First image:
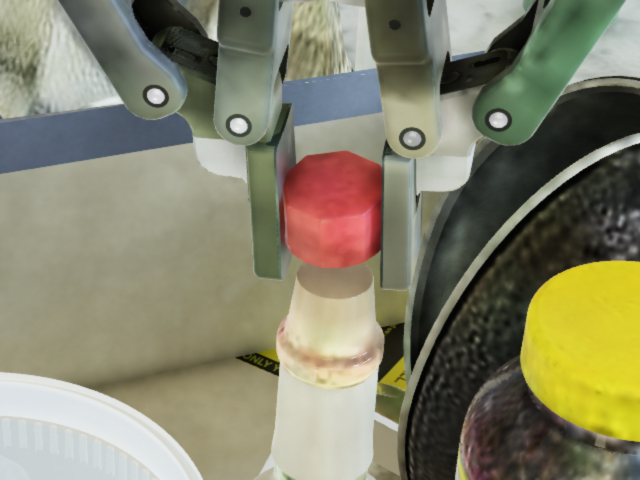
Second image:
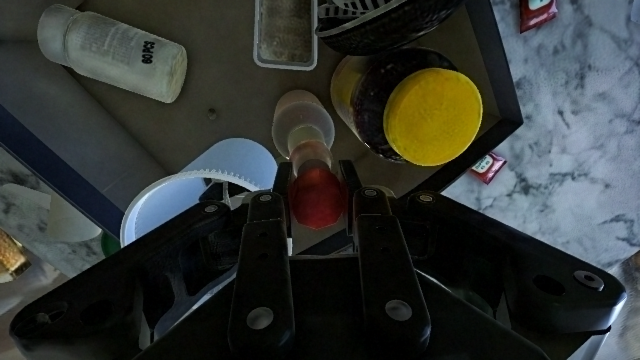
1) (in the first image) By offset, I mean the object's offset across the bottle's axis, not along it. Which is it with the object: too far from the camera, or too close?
Too close to the camera, 2.3 mm.

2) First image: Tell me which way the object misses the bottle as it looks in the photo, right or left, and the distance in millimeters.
Left, 0.6 millimeters

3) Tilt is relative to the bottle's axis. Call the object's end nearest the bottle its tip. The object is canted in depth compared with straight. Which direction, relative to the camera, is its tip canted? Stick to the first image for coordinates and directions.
Away from the camera

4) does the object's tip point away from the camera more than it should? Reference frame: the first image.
yes

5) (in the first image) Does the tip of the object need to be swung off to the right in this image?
No.
